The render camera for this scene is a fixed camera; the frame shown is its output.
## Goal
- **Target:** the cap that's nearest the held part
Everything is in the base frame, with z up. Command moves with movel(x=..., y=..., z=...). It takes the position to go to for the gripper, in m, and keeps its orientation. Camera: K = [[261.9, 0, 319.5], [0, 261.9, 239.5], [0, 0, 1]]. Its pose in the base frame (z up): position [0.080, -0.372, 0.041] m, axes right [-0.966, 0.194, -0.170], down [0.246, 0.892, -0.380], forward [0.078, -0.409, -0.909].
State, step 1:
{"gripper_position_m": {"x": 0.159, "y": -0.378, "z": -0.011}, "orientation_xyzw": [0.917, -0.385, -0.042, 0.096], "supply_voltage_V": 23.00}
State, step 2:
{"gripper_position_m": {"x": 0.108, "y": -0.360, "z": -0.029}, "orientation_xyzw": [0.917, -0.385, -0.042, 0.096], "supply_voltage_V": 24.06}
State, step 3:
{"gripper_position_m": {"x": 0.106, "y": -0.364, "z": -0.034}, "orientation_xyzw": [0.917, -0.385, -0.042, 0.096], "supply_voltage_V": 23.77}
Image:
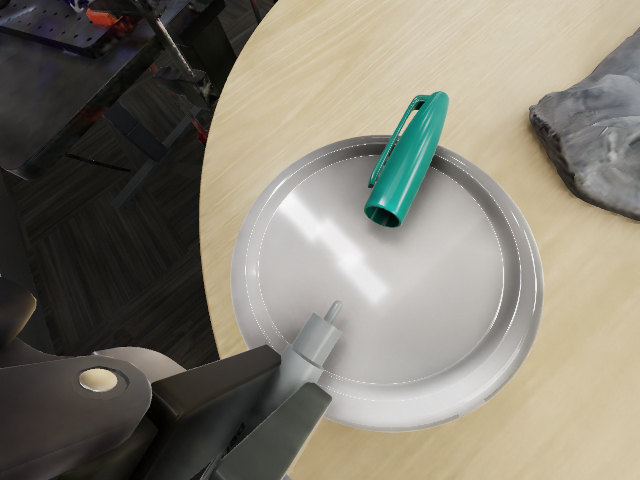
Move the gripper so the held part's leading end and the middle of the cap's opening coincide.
movel(x=0.088, y=-0.386, z=-0.034)

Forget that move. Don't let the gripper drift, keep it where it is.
movel(x=0.106, y=-0.364, z=-0.034)

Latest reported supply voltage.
23.77 V

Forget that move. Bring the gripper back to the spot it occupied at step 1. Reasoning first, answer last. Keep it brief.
Now at {"x": 0.106, "y": -0.364, "z": -0.034}
Move by {"x": 0.053, "y": -0.014, "z": 0.023}
x: 0.106 + 0.053 = 0.159
y: -0.364 - 0.014 = -0.378
z: -0.034 + 0.023 = -0.011
Answer: movel(x=0.159, y=-0.378, z=-0.011)
